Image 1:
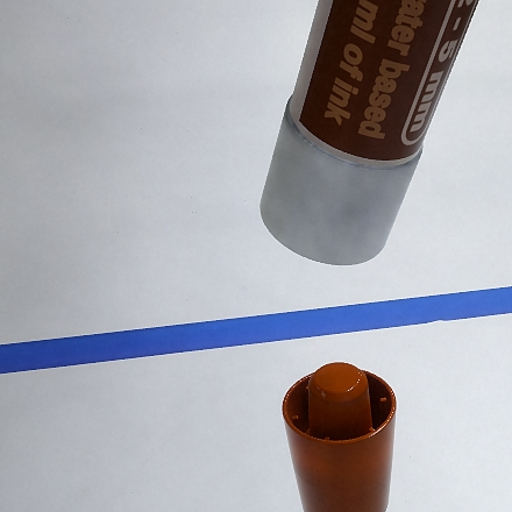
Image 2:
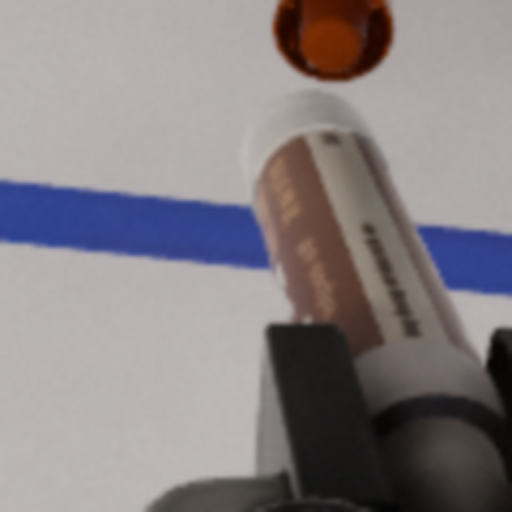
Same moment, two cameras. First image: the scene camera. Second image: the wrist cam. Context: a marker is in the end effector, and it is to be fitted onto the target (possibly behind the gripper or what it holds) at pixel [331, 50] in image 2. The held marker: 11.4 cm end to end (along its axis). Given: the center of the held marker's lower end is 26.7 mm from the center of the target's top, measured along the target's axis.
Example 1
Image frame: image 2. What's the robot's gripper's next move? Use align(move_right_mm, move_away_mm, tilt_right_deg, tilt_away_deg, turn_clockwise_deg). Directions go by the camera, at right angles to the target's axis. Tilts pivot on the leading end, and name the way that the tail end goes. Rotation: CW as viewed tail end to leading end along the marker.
align(1.8, -0.5, -9, 17, 0)
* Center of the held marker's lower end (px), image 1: (323, 221)
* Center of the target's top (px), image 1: (337, 376)
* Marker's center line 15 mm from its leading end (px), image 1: (354, 131)
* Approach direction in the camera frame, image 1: [-0.01, 0.76, 0.65]
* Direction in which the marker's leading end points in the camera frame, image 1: [-0.32, 0.66, 0.68]
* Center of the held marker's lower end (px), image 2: (307, 153)
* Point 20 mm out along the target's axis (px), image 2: (323, 125)
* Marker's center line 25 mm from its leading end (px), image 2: (331, 217)
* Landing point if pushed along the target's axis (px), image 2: (318, 51)
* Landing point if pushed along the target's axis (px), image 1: (333, 369)
